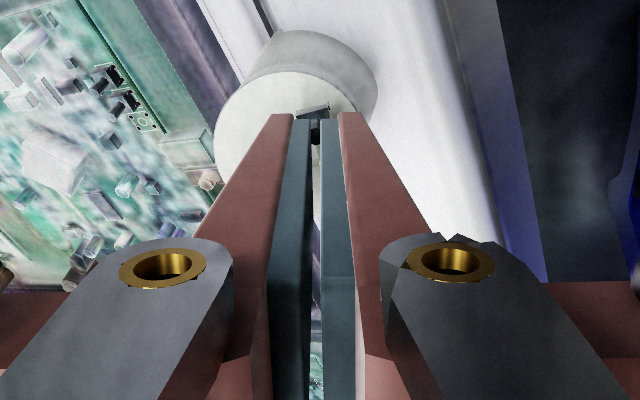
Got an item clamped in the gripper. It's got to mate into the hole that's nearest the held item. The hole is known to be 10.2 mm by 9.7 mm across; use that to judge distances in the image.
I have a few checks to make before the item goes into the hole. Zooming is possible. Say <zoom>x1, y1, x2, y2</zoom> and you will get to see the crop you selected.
<zoom>220, 0, 440, 220</zoom>
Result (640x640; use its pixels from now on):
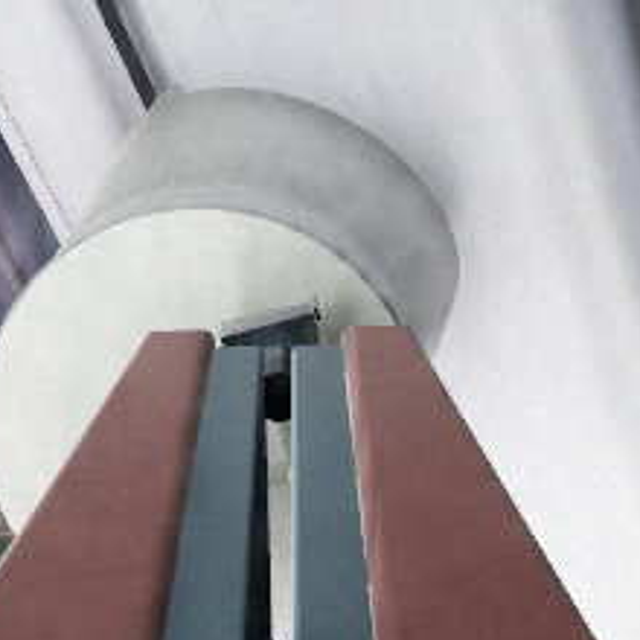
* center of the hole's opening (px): (202, 432)
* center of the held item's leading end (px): (279, 345)
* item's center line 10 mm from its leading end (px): (279, 394)
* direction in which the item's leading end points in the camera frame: [0.00, -0.41, 0.91]
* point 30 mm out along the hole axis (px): (166, 571)

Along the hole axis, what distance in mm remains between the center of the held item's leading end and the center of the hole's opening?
Unclear when looking along the axis: roughly 0 to 8 mm. A look from the side would help.
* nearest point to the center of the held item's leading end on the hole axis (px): (201, 439)
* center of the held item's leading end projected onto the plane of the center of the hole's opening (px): (280, 340)
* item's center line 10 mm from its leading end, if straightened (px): (276, 377)

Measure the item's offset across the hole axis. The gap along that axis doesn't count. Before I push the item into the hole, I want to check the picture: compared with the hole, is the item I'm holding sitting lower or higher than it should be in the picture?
higher

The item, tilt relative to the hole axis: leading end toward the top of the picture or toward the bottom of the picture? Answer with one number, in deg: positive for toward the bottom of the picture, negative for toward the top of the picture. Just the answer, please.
-6

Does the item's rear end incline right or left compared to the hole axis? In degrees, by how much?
right, 1°

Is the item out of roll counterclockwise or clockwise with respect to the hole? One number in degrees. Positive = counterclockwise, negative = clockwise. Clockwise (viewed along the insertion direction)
1

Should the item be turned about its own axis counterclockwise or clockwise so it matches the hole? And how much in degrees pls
clockwise, 1°
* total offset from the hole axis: 8.2 mm
